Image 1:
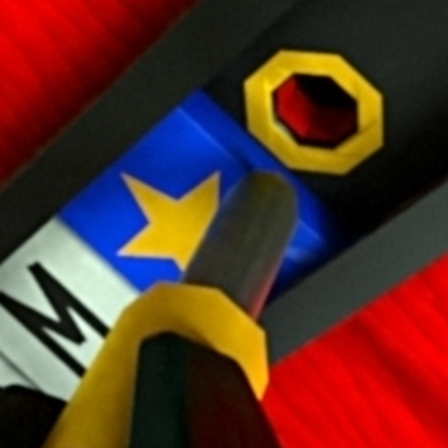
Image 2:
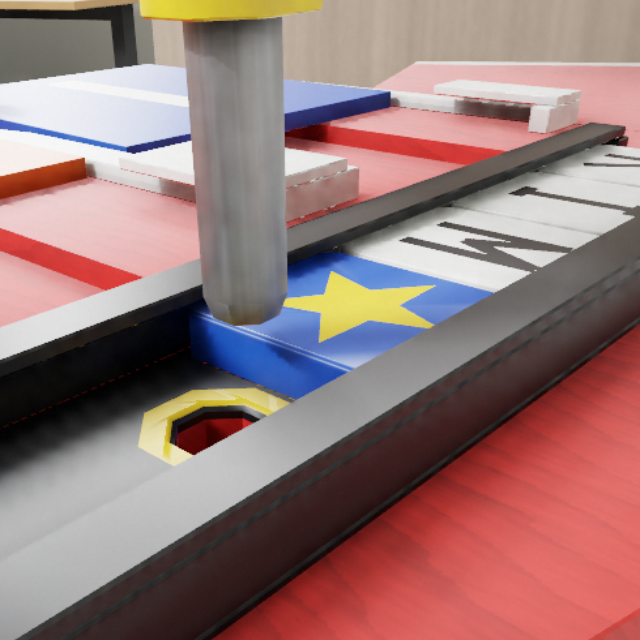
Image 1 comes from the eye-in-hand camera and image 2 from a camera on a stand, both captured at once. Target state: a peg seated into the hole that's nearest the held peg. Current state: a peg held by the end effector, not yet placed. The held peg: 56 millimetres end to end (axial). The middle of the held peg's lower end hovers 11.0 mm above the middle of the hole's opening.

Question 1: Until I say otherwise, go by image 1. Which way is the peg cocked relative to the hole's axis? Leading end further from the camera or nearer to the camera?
Further
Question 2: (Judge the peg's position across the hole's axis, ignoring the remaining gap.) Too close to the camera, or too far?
Too far.
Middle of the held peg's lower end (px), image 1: (269, 193)
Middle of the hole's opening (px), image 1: (312, 113)
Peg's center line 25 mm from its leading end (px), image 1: (209, 314)
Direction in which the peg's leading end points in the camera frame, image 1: [0.39, -0.44, 0.81]
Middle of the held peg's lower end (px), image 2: (246, 313)
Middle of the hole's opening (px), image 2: (222, 426)
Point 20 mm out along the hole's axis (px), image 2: (213, 251)
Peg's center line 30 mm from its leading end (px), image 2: (231, 11)
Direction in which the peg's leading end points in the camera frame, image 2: [0.04, 0.85, 0.52]
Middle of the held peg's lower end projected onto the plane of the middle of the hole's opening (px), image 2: (249, 401)
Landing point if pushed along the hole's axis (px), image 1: (292, 148)
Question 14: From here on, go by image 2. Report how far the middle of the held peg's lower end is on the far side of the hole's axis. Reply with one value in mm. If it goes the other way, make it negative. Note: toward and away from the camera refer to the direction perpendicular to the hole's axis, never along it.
5.7
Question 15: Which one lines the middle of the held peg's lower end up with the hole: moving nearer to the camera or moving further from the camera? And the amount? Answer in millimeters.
Nearer, 5.7 mm
